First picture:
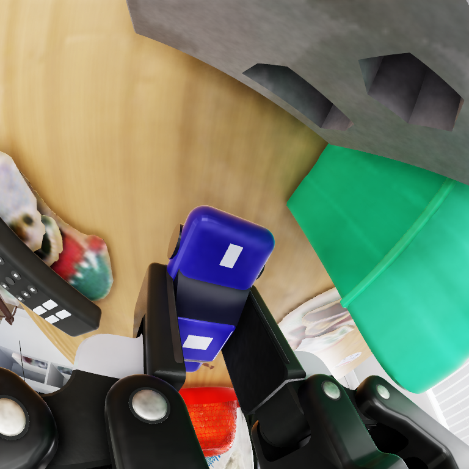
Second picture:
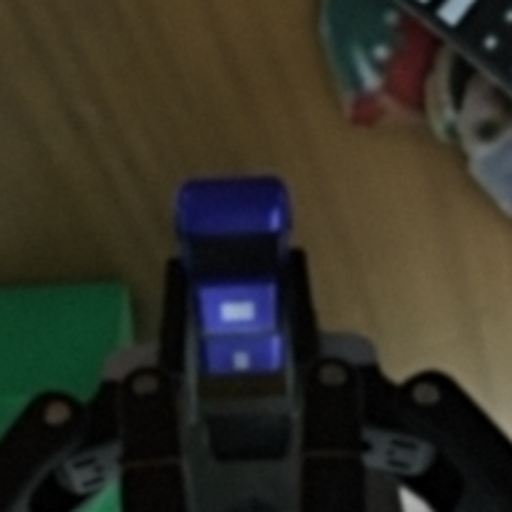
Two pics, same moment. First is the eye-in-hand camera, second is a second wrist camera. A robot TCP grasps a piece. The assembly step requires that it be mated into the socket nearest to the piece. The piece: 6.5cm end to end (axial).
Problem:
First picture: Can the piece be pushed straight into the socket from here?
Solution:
No. Shift the piece 2.9 mm closer to the camera. Then slide it straight in.
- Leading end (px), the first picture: [240, 218]
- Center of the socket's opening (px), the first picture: [302, 98]
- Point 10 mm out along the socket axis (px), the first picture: [284, 131]
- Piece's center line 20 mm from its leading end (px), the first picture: [209, 278]
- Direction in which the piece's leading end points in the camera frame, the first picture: [0.44, -0.85, -0.28]
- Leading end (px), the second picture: [242, 365]
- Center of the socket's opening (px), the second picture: [249, 437]
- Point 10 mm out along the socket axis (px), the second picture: [248, 420]
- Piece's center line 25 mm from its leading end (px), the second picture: [238, 305]
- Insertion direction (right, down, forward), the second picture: [0.00, 0.70, 0.71]
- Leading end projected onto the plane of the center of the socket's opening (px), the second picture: [243, 431]
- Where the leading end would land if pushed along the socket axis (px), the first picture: [302, 103]
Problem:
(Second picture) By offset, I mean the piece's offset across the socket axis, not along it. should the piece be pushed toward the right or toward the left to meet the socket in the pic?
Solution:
toward the right
